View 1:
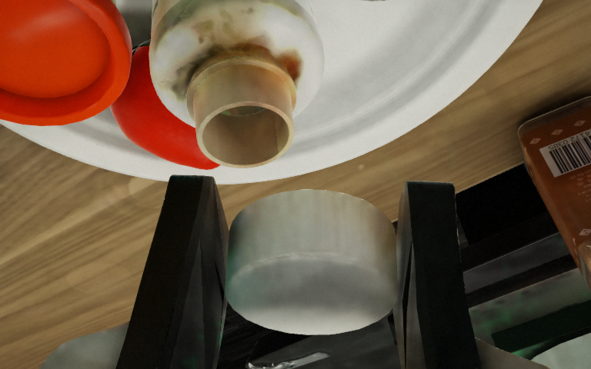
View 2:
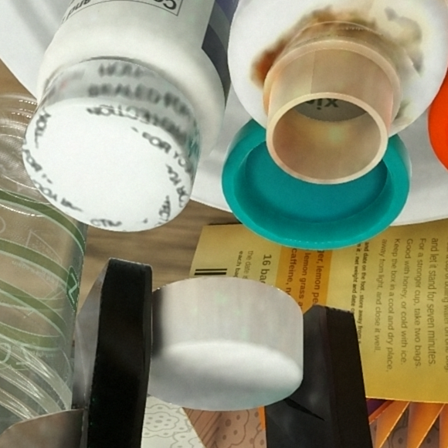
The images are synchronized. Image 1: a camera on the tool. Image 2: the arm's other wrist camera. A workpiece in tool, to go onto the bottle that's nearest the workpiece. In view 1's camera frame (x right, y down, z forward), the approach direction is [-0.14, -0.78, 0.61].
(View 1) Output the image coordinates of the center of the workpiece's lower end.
x=312, y=238
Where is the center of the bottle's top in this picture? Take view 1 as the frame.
x=246, y=137
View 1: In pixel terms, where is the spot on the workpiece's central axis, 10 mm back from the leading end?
x=310, y=292
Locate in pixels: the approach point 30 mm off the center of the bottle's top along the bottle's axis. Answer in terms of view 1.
x=260, y=254
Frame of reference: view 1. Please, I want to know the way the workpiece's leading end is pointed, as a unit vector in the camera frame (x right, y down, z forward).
[0.04, -0.78, 0.62]
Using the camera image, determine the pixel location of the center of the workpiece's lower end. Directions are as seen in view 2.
x=218, y=318
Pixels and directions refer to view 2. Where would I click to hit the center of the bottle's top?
x=325, y=142
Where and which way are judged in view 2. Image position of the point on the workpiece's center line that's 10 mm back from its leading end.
x=217, y=374
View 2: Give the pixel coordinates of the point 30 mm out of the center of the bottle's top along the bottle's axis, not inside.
x=308, y=274
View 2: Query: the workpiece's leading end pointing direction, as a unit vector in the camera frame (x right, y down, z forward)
[0.04, -0.89, 0.46]
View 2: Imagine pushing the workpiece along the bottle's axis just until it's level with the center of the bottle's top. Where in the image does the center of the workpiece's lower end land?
x=250, y=164
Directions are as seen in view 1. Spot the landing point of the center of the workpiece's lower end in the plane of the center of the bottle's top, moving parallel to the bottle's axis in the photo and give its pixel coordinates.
x=283, y=91
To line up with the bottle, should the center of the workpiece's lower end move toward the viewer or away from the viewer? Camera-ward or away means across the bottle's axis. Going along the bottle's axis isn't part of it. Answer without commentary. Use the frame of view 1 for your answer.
Away
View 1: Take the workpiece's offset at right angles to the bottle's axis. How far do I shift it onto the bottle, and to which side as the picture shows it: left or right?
9.3 mm to the left
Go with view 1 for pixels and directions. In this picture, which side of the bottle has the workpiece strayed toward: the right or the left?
It has strayed toward the right.
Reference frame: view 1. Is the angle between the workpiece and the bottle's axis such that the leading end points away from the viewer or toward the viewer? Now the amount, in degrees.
1° away
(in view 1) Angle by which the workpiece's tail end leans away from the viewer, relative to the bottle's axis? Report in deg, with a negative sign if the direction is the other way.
-1
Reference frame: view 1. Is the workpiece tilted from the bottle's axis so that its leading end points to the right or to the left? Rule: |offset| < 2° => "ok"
Right
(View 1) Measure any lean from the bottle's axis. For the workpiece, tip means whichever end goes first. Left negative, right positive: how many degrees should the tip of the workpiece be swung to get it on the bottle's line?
-10°
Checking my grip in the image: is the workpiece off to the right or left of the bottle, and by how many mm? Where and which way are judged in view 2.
Left, 12.9 mm
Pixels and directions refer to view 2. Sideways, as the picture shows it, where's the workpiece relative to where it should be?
Too far left
